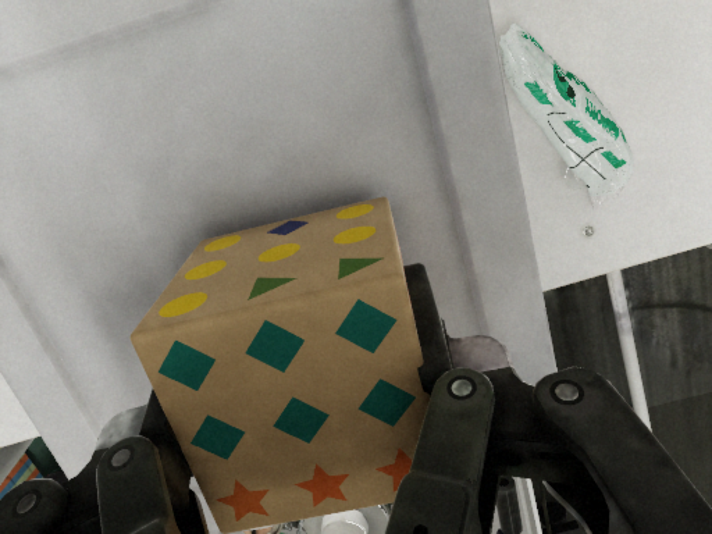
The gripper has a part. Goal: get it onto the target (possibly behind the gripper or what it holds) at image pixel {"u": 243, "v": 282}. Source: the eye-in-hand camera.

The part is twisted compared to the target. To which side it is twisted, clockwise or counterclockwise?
Clockwise
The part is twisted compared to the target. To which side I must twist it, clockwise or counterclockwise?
Counterclockwise
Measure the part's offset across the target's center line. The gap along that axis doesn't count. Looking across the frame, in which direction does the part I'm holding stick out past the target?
To the right.
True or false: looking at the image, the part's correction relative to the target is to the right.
False
